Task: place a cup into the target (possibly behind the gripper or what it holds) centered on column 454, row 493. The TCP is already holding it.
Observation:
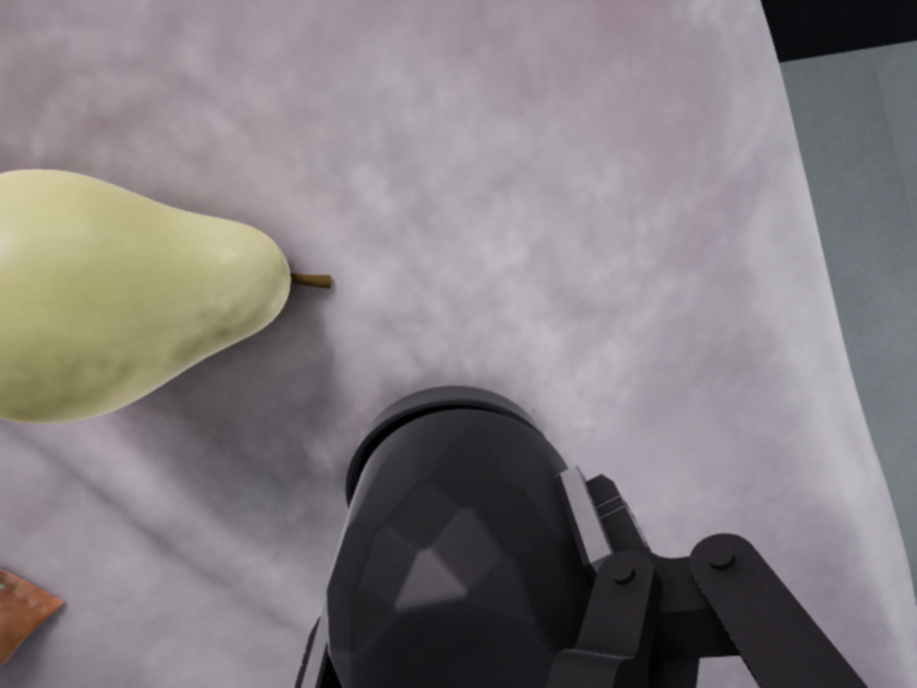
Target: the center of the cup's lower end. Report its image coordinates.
(466,512)
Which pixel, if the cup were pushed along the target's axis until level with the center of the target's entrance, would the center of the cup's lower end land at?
(462,472)
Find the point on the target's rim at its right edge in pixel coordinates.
(555,486)
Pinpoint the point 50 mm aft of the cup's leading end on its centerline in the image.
(462,628)
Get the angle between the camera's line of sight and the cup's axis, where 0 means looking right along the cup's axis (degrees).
33°
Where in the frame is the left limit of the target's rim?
(351,501)
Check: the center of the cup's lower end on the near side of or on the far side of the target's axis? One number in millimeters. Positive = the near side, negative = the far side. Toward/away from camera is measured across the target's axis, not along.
9.9
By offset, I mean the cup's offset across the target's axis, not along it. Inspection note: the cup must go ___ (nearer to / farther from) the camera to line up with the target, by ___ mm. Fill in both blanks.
Farther from, 9.9 mm
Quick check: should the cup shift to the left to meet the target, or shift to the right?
It should shift to the left.
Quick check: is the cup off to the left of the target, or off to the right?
It's off to the right.
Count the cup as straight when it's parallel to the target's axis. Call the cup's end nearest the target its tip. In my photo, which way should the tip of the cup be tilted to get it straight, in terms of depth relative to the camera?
Toward the camera
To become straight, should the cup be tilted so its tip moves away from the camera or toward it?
It should be tilted so its tip moves toward the camera.
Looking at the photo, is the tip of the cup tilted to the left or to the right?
To the right.
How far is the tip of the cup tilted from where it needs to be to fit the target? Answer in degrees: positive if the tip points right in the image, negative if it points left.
+4°
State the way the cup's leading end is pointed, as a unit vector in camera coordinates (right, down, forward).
[0.03, -0.27, 0.96]
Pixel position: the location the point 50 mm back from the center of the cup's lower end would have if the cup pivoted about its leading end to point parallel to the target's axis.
(477,649)
